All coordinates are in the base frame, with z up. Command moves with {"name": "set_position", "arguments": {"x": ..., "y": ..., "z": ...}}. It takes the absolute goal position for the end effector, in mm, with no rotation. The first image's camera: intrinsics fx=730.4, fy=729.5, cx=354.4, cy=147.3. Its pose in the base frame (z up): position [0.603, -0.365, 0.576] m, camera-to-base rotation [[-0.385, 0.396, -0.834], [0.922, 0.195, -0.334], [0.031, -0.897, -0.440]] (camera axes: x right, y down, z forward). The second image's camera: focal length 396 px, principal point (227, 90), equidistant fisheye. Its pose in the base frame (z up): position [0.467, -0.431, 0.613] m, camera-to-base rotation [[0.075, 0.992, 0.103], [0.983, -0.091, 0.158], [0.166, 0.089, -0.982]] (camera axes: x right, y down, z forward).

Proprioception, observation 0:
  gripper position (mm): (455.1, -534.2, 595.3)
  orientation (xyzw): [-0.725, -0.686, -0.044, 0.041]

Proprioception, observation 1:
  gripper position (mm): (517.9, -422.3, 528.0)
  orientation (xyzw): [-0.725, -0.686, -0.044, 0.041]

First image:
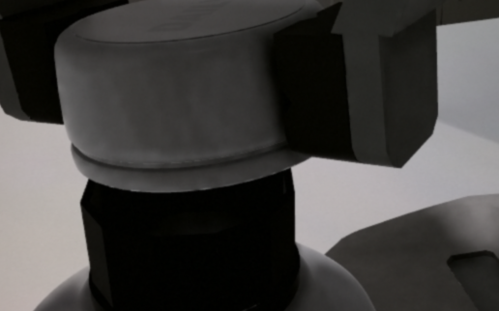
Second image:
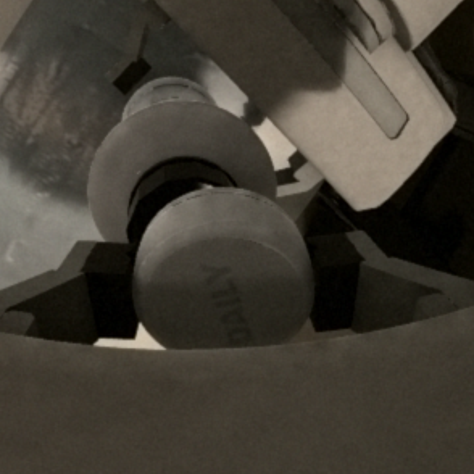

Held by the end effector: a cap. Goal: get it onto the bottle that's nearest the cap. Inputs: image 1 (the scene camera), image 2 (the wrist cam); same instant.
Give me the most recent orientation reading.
[-0.725, -0.686, -0.044, 0.041]
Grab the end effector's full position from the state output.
(517.9, -422.3, 528.0)
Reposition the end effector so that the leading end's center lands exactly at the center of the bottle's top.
{"name": "set_position", "arguments": {"x": 515.4, "y": -428.8, "z": 516.7}}
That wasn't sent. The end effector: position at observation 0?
(455.1, -534.2, 595.3)
